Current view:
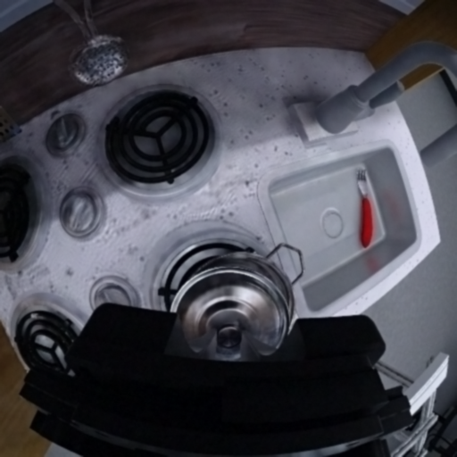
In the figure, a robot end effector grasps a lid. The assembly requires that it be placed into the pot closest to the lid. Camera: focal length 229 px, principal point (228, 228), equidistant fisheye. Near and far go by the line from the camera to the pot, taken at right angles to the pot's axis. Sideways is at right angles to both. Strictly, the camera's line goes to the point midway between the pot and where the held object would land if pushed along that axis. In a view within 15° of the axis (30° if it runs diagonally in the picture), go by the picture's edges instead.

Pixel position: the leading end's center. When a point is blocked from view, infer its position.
(229, 325)
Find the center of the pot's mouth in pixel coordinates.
(239, 313)
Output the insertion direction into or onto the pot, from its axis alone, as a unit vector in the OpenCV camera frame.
[-0.18, 0.04, 0.98]
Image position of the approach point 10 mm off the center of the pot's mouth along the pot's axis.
(243, 318)
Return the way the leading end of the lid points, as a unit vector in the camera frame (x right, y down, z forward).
[0.02, 0.03, 1.00]
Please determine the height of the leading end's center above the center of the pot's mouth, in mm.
11.7
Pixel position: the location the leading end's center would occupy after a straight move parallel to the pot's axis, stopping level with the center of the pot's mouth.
(226, 320)
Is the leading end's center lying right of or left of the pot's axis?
Left
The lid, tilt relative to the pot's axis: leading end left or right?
Right
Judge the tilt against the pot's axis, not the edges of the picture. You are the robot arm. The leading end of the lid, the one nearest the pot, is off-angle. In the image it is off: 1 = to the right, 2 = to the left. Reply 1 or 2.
1
